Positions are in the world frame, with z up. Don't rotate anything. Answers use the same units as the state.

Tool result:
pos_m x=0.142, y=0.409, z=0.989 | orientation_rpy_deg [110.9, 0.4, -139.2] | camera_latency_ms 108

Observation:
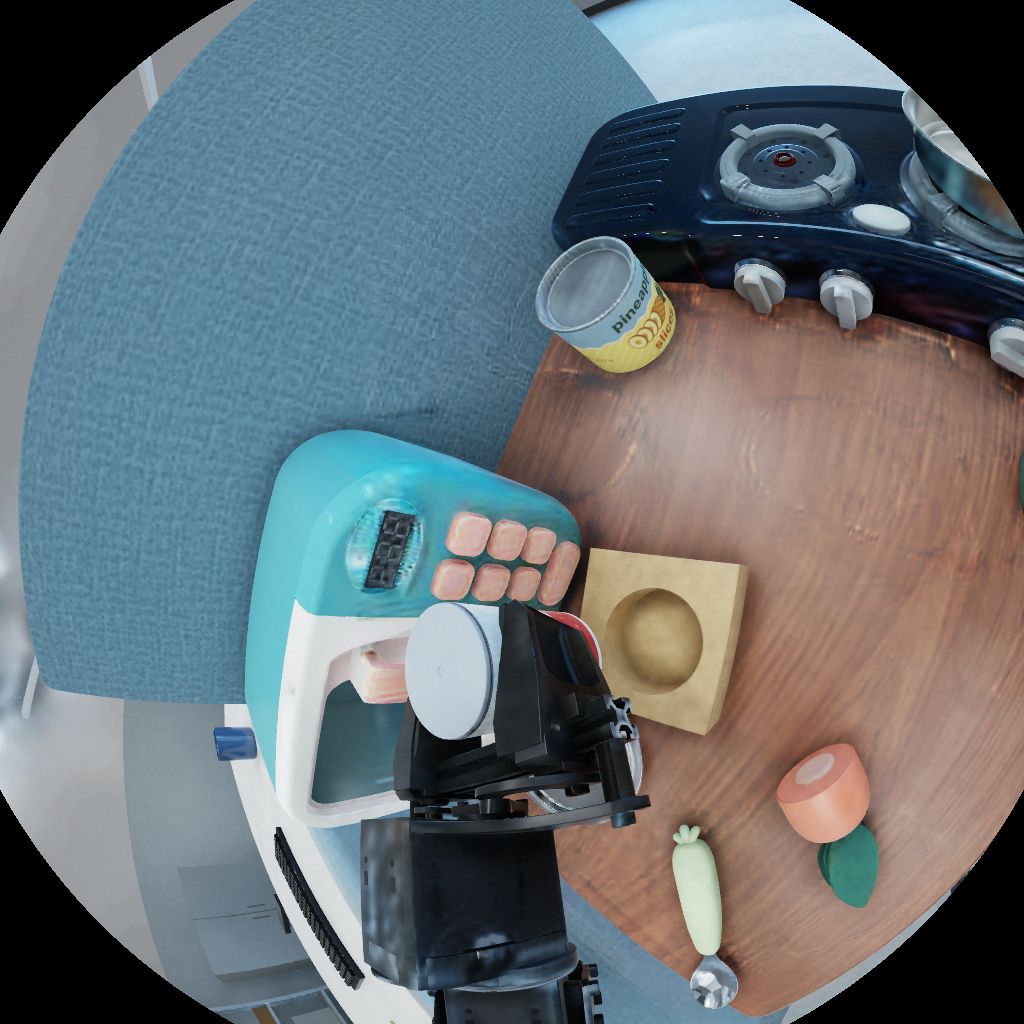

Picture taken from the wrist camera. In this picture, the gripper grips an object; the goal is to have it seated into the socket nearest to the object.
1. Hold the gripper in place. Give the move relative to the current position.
x=0.000, y=0.000, z=0.000
